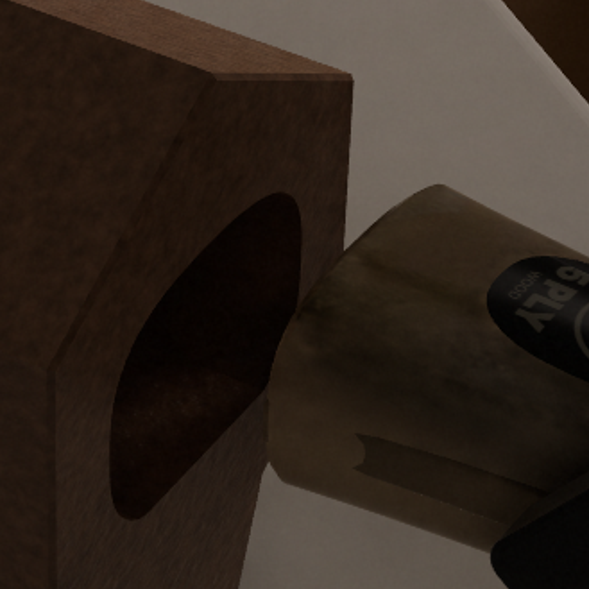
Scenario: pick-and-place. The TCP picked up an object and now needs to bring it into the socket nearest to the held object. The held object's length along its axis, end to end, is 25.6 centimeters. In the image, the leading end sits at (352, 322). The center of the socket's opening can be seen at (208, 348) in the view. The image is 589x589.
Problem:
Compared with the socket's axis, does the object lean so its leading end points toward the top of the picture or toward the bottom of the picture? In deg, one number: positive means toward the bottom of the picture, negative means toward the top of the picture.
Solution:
-2
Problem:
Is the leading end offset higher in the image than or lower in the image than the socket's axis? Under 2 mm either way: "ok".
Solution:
Higher
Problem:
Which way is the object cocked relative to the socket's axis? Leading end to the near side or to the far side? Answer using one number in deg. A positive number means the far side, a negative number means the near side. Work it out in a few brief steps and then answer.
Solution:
Leading end at (352, 322)
20 mm back along its center line: (529, 398)
If it were straight, that would be at (535, 392)
The difference has a component of 3.6 px to the near side
At about 3.24 px/mm, that's 3.6 / 3.24 = 1.1 mm
Its back end leans asin(1.1 / 20) = 3° that way, so its leading end points to the far side
Answer: 3
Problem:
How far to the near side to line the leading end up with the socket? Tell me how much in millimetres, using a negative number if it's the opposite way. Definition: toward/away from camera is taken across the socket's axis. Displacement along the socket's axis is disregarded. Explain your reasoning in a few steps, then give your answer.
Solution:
Leading end at (352, 322), socket at (208, 348)
Gap along the axis ≈ 8.5 mm
Pushed straight in, it lands at (277, 293)
Its miss has a component of 43.7 px to the far side
Scale that way ≈ 3.96 px/mm
Offset = 43.7 / 3.96 = 11.0 mm
Answer: 11.0
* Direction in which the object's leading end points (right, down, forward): [-0.81, -0.37, 0.44]
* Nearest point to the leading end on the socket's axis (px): (285, 379)
